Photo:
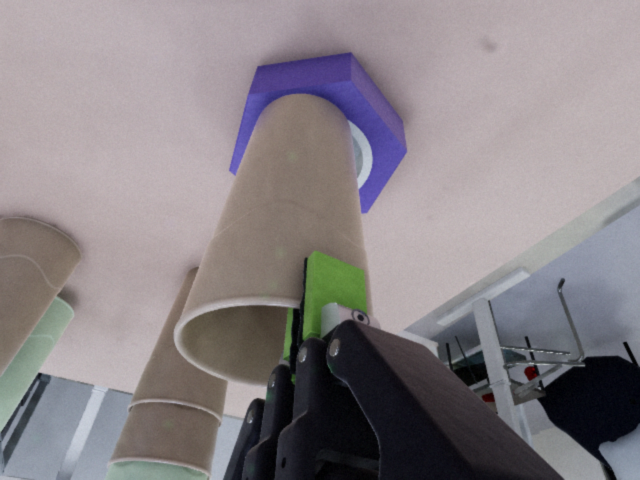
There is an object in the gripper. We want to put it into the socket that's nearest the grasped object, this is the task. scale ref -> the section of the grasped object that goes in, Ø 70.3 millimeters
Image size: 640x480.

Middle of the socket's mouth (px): (314, 161)
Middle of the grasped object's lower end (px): (303, 136)
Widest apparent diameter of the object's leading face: 96 px
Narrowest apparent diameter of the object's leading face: 79 px
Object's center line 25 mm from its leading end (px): (300, 159)
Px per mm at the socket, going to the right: 1.4
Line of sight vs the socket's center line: 38°
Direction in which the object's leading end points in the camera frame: [0.05, -0.77, 0.64]
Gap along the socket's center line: 1.2 mm
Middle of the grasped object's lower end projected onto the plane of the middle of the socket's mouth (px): (304, 135)
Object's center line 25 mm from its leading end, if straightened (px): (300, 158)

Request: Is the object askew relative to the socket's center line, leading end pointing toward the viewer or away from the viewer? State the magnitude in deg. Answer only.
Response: 2° toward

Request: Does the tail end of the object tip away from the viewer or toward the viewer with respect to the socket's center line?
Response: Away

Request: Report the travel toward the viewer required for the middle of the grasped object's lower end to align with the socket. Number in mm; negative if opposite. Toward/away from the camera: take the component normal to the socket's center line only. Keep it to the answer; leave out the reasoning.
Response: -21.8

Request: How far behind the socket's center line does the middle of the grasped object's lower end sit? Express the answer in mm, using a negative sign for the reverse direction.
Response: -21.8
